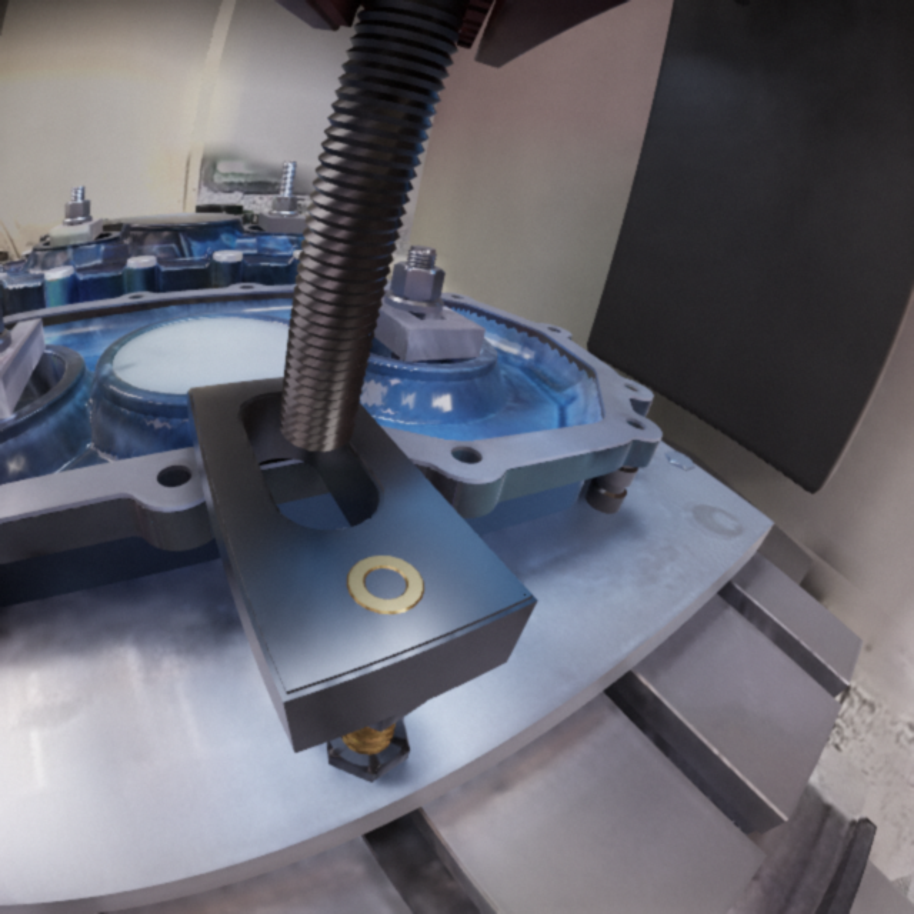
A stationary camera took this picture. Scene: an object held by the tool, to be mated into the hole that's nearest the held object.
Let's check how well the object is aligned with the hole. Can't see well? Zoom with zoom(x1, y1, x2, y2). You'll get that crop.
zoom(70, 90, 590, 610)
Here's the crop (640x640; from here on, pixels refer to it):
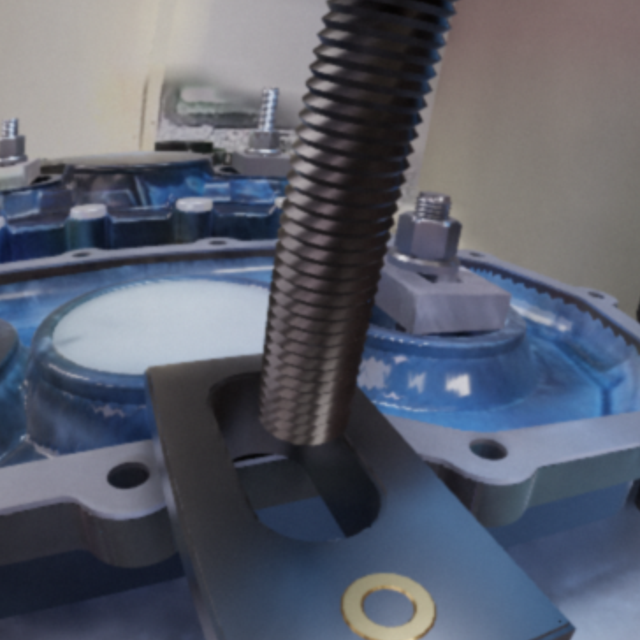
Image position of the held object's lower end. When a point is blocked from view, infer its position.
(303, 413)
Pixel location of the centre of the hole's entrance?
(285, 440)
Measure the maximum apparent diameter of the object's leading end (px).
91 px
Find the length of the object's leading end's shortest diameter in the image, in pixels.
59 px
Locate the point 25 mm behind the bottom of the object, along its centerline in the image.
(326, 272)
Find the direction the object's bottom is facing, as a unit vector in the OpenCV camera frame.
[-0.30, 0.72, 0.63]
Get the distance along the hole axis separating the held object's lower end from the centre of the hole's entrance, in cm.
0.45 cm
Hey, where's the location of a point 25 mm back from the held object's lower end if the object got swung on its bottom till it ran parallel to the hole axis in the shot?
(315, 260)
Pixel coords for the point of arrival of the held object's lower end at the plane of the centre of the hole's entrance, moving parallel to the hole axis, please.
(302, 437)
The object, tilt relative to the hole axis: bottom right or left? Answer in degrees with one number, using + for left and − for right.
4
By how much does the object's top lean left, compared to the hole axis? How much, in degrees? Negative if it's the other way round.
-4
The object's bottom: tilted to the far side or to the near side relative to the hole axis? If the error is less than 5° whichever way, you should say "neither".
Far side
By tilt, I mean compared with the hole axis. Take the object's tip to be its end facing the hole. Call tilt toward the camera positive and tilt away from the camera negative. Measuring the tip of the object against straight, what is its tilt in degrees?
-10°
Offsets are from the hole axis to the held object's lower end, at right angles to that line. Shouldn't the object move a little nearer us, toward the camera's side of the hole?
Yes
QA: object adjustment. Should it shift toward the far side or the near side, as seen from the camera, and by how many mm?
Near side, 1.3 mm
